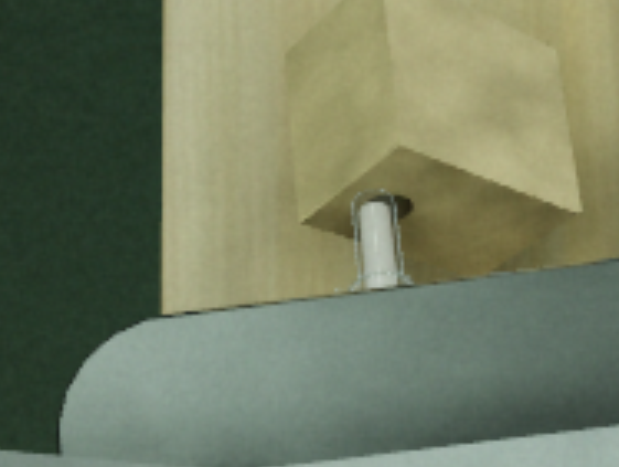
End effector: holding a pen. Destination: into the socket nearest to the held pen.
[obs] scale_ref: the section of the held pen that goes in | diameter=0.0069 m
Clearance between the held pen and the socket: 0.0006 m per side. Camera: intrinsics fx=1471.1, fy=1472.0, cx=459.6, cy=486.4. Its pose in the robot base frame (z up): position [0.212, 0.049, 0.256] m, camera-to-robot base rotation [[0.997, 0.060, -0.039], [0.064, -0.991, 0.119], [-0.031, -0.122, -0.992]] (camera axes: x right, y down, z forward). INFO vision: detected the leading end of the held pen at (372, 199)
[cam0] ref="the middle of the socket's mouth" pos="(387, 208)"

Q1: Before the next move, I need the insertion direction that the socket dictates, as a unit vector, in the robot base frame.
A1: [-0.18, 0.96, -0.22]
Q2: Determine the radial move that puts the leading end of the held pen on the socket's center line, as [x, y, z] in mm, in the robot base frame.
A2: [2.0, -0.4, -3.5]
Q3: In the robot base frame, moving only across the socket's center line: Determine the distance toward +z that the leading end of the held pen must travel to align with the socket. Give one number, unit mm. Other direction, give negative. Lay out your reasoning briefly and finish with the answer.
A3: Move to the right ≈ 2.1 mm, along [0.98, 0.17, -0.05]
Move away from the viewer ≈ 3.5 mm, along [-0.01, -0.23, -0.97]
z: 2.1 × -0.05 + 3.5 × -0.97 = -3.5 mm
=> -3.5
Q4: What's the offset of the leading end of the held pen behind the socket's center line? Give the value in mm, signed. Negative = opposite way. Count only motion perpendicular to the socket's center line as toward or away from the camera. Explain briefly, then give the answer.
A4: Leading end at (372, 199), socket at (387, 208)
Gap along the axis ≈ 0.3 mm
Pushed straight in, it lands at (372, 197)
Its miss has a component of 11.8 px toward the viewer
Scale that way ≈ 3.37 px/mm
Offset = 11.8 / 3.37 = 3.5 mm
=> -3.5
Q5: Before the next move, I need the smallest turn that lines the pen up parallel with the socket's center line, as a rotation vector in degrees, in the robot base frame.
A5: [4, 1, 0]
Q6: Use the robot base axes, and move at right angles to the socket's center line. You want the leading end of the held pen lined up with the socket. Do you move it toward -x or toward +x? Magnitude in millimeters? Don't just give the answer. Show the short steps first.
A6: Move to the right ≈ 2.1 mm, along [0.98, 0.17, -0.05]
Move away from the viewer ≈ 3.5 mm, along [-0.01, -0.23, -0.97]
x: 2.1 × 0.98 + 3.5 × -0.01 = 2.0 mm
=> 2.0 mm +x
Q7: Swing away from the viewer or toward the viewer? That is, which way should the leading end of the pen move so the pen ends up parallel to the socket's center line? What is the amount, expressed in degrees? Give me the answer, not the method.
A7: 4° toward
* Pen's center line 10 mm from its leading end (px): (378, 253)
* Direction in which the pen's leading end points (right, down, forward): [-0.11, -0.90, 0.41]
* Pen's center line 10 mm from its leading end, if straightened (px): (378, 255)
